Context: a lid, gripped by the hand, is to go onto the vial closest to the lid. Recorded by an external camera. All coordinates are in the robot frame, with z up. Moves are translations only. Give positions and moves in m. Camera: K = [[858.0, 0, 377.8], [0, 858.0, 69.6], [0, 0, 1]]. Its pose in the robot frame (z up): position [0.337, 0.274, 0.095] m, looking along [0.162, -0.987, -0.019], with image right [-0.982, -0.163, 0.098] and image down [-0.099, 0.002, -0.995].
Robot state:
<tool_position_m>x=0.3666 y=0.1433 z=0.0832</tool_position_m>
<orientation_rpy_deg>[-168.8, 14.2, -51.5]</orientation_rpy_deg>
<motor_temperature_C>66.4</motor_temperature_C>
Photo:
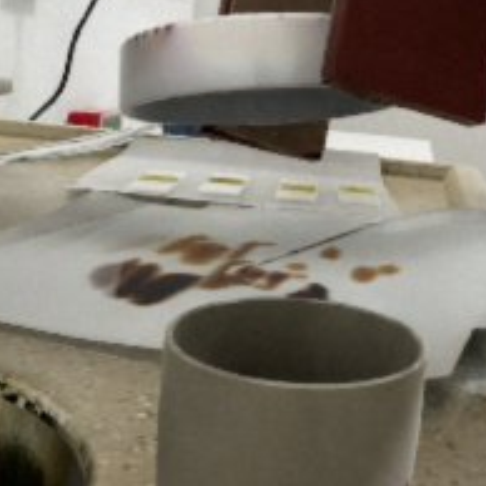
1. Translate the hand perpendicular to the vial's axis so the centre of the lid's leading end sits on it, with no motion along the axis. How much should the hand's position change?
x=-0.0083 y=0.0004 z=0.0000
